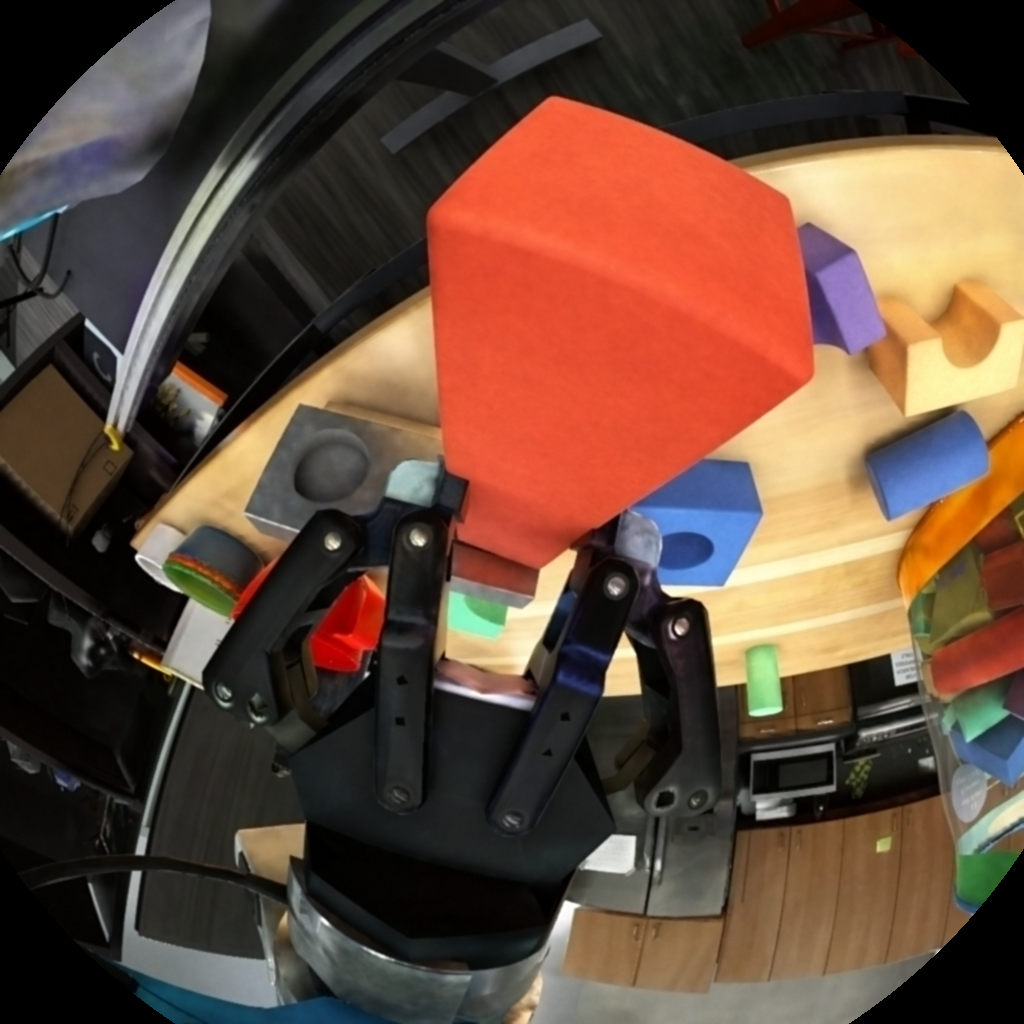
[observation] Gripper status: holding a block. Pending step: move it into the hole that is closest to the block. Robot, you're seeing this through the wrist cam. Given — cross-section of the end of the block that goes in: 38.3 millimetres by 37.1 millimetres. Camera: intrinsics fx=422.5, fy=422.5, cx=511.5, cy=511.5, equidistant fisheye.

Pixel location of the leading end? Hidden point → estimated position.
[514, 513]
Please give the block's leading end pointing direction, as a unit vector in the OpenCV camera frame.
[-0.11, 0.24, 0.97]
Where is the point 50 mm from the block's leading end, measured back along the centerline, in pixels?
[532, 475]
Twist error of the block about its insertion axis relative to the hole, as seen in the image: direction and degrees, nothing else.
clockwise 6°
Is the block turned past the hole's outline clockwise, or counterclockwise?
clockwise
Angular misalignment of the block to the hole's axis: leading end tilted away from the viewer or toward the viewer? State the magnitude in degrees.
away, 12°
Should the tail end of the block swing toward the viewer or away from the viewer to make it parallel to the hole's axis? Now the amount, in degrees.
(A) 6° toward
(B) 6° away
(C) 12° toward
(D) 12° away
D
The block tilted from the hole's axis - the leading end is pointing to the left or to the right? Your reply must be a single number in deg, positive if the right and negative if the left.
+2
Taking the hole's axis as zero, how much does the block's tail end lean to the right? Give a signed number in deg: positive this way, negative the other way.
-2
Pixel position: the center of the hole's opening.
[466, 502]
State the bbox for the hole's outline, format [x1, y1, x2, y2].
[410, 453, 518, 556]
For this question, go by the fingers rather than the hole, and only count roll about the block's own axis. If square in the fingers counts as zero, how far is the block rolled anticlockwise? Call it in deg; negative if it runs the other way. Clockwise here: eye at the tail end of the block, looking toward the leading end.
-6
